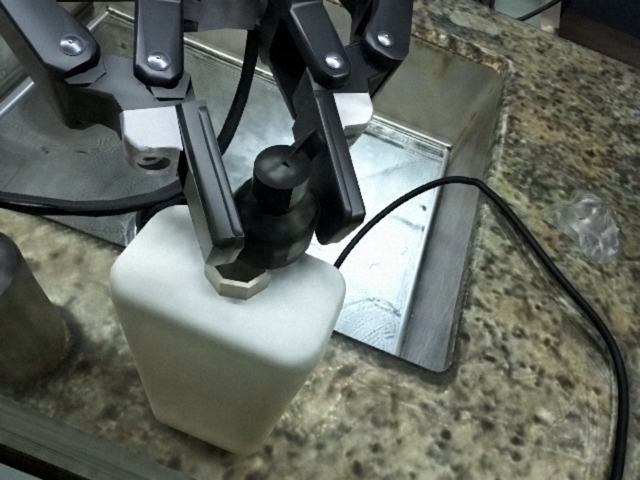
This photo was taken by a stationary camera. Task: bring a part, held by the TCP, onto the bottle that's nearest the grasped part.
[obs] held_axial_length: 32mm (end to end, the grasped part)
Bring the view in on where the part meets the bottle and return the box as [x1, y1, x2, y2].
[180, 100, 390, 310]
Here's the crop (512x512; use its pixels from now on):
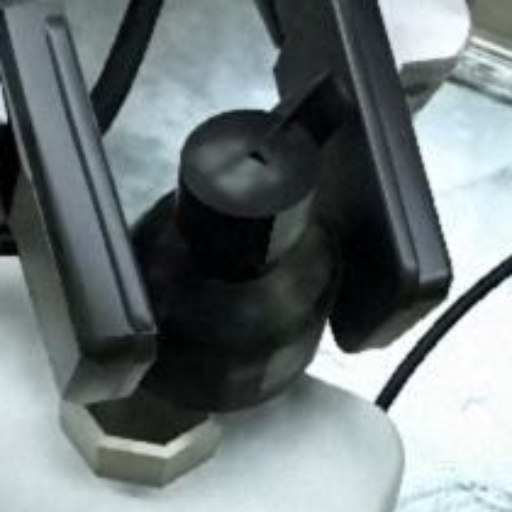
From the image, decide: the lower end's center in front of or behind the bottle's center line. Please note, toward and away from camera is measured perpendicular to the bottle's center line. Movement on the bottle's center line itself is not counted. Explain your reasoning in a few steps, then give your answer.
Lower end at (220, 325), bottle at (148, 379)
Gap along the axis ≈ 1.3 mm
Pushed straight on, it lands at (218, 331)
Its miss has a component of 60.3 px away from the viewer
Scale that way ≈ 7.43 px/mm
Offset = 60.3 / 7.43 = 8.1 mm
So: behind
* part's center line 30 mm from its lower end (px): (252, 164)
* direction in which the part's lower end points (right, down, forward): [-0.19, 0.50, 0.84]
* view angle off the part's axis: 32 degrees
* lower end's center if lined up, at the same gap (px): (149, 374)
